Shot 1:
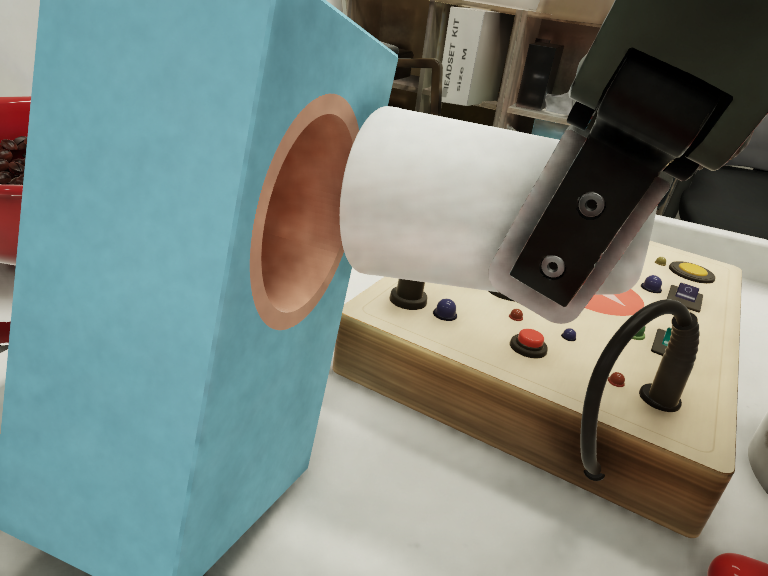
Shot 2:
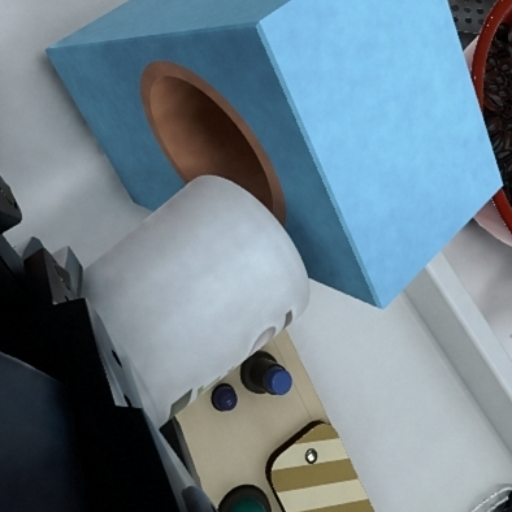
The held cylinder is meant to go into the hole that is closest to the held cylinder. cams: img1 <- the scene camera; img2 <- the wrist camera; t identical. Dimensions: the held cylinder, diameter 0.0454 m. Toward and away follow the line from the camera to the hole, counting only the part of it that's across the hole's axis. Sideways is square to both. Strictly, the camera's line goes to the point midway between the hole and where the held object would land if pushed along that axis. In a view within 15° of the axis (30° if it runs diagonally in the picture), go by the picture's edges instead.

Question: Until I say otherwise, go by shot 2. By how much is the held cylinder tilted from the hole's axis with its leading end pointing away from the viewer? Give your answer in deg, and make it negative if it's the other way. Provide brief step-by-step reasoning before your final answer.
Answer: If it were straight, the held cylinder would be seen about 70° from end-on
It's seen about 63° from end-on
Its tail end leans 70 - 63 = 7° toward the viewer, so its leading end points away from the viewer
So: +7
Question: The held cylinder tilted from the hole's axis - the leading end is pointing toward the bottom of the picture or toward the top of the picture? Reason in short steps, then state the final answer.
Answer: Leading end at x=244, y=247
30 mm back along its center line: x=159, y=315
If it were straight, that would be at x=159, y=320
The difference has a component of 4.5 px toward the top of the picture
At about 4.09 px/mm, that's 4.5 / 4.09 = 1.1 mm
Its tail end leans asin(1.1 / 30) = 2° that way, so its leading end points toward the bottom of the picture
So: down
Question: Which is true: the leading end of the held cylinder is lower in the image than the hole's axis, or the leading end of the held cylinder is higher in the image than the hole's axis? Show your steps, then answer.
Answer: Leading end at x=244, y=247, hole at x=207, y=153
Gap along the axis ≈ 6.2 mm
Pushed straight in, it lands at x=260, y=233
Its miss has a component of 95.0 px toward the bottom of the picture
Scale that way ≈ 3.7 px/mm
Offset = 95.0 / 3.7 = 25.7 mm
So: lower
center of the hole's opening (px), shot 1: x=314, y=216
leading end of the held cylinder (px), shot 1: x=377, y=192
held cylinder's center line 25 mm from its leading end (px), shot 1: x=465, y=206
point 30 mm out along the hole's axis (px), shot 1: x=432, y=248
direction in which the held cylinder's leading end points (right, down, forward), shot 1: [-0.91, -0.21, 0.35]
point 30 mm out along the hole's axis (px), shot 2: x=119, y=220
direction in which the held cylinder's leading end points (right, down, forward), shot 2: [0.74, -0.48, 0.48]
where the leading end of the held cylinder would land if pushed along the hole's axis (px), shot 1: x=356, y=186
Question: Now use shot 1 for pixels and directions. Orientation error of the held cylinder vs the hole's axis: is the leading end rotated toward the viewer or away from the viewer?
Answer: away
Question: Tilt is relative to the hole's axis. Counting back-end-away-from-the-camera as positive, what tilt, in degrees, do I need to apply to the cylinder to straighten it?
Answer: 6 degrees
